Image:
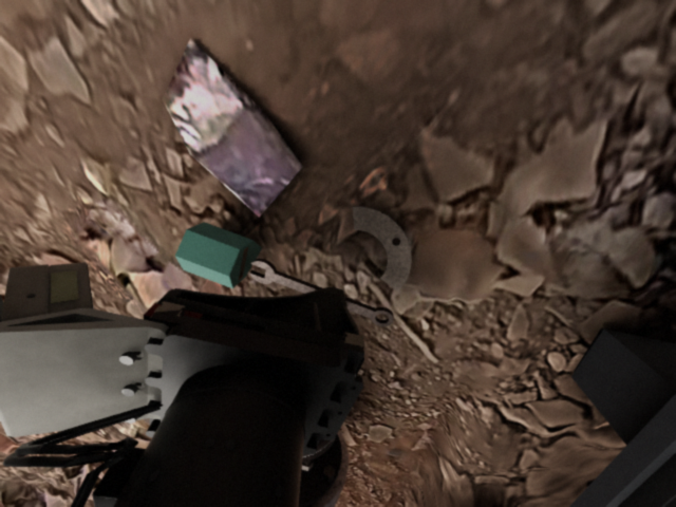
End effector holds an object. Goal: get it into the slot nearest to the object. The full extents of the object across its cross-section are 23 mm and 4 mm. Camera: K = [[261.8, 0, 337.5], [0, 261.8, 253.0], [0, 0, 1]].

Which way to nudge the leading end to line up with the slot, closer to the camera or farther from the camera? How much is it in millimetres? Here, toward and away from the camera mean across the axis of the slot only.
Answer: Hard to tell from this view: somewhere between 4.0 mm closer and 7.0 mm farther. I'd look again from closer, or from another side.

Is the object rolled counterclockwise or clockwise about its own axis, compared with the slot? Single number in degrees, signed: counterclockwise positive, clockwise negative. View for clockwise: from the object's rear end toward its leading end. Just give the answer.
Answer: 11

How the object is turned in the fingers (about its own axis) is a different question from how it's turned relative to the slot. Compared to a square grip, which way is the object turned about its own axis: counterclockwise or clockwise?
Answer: Counterclockwise

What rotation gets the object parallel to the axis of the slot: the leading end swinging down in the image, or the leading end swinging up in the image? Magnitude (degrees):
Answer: 0°

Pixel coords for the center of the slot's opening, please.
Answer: (243,264)

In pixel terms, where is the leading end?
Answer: (251,267)

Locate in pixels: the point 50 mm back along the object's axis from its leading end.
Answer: (308,288)

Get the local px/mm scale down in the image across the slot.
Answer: 1.2

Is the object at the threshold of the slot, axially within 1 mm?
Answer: No

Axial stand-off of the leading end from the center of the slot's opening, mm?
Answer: 6.4 mm

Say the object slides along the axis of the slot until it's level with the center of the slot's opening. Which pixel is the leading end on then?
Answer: (244,264)
